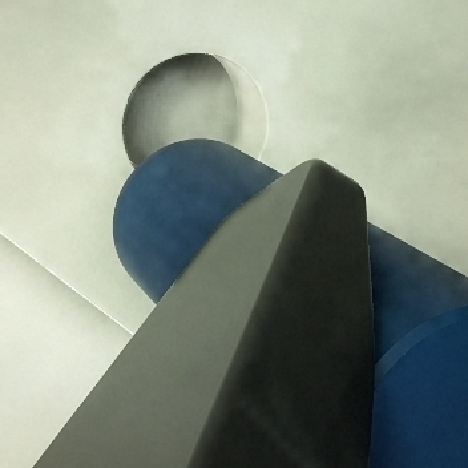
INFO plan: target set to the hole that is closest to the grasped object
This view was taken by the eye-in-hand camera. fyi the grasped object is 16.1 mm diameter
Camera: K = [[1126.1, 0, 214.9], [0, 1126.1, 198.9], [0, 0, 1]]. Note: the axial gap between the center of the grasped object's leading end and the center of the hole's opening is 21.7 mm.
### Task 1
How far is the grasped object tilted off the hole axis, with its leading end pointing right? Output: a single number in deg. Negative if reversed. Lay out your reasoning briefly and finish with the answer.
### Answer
Leading end at (192, 219)
30 mm back along its center line: (326, 326)
If it were straight, that would be at (284, 323)
The difference has a component of 42.9 px right
At about 13.37 px/mm, that's 42.9 / 13.37 = 3.2 mm
Its back end leans asin(3.2 / 30) = 6° that way, so its leading end points left
Answer: -6

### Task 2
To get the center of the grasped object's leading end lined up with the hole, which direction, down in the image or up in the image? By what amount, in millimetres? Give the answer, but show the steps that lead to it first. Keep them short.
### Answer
Leading end at (192, 219), hole at (196, 126)
Gap along the axis ≈ 21.7 mm
Pushed straight in, it lands at (151, 173)
Its miss has a component of 44.6 px down in the image
Scale that way ≈ 8.58 px/mm
Offset = 44.6 / 8.58 = 5.2 mm
Answer: up, 5.2 mm

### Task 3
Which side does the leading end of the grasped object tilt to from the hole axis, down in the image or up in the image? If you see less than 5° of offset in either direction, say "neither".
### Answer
neither
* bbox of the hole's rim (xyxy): [123, 53, 266, 198]
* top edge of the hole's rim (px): (195, 52)
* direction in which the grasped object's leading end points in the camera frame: [-0.34, -0.24, 0.91]
